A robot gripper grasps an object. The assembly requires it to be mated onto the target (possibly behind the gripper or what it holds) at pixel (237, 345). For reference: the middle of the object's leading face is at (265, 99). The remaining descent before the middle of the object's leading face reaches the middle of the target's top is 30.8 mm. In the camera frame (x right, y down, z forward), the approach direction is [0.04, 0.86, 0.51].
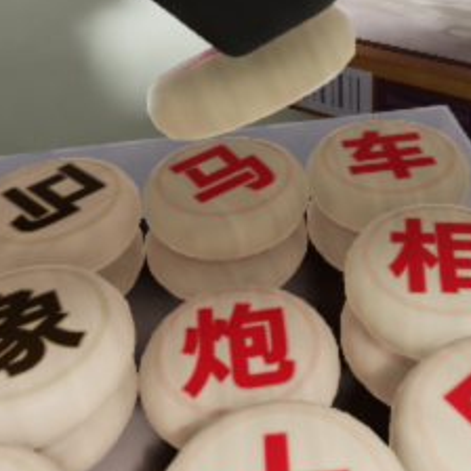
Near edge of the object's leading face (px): (258, 123)
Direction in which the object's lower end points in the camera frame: [0.41, 0.89, 0.20]
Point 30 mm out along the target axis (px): (214, 155)
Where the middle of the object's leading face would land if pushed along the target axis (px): (279, 285)

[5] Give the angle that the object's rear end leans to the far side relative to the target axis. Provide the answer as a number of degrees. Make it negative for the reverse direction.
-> 20.1

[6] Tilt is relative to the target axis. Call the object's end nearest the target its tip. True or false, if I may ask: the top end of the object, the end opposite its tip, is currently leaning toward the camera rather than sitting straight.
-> False

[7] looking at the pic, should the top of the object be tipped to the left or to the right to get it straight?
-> right

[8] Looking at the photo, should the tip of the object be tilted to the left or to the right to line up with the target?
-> To the left.

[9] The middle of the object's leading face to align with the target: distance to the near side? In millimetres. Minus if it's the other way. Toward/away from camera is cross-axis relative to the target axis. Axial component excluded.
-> 10.2

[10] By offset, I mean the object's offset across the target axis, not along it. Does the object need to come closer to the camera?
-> Yes.

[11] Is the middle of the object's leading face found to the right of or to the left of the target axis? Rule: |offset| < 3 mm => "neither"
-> Right

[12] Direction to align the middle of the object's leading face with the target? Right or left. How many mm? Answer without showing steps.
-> Left, 6.6 mm
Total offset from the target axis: 12.1 mm
